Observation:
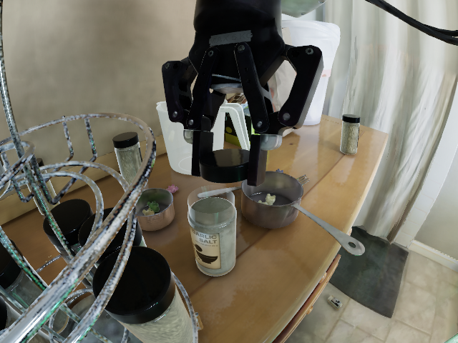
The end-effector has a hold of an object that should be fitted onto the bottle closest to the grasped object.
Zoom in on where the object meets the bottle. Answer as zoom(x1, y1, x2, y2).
zoom(160, 130, 300, 270)
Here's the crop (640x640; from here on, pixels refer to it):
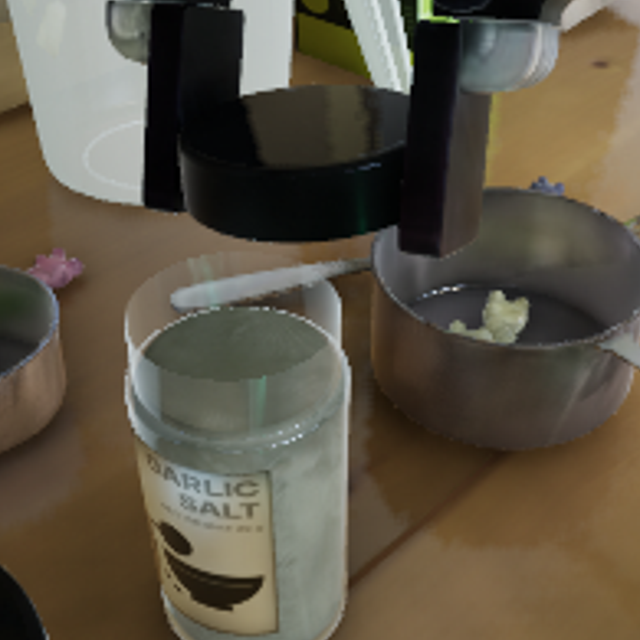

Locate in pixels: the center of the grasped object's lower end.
[312, 187]

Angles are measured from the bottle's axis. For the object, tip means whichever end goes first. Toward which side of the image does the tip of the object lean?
Right

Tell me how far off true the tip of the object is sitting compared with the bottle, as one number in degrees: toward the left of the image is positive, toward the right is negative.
-3.4°

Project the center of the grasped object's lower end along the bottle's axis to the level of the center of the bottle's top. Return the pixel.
[314, 347]

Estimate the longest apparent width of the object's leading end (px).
256 px

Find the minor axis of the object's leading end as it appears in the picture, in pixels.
100 px

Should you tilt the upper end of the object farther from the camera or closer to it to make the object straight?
closer

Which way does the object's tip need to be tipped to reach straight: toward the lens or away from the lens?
Away from the lens, by 6.6°.

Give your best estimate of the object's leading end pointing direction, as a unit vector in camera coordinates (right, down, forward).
[0.08, 0.92, 0.39]

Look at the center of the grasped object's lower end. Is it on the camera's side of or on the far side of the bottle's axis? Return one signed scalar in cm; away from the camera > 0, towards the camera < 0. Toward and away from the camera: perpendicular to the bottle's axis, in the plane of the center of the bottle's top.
0.43

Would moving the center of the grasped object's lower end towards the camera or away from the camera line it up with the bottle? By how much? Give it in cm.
towards, 0.43 cm

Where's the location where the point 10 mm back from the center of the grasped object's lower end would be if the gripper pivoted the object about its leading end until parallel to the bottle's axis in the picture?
[311, 136]

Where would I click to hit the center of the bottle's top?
[236, 364]

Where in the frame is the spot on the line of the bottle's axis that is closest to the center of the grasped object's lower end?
[225, 203]

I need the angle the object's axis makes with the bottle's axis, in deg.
7.4°

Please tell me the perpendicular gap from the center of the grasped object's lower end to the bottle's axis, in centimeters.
1.58 cm
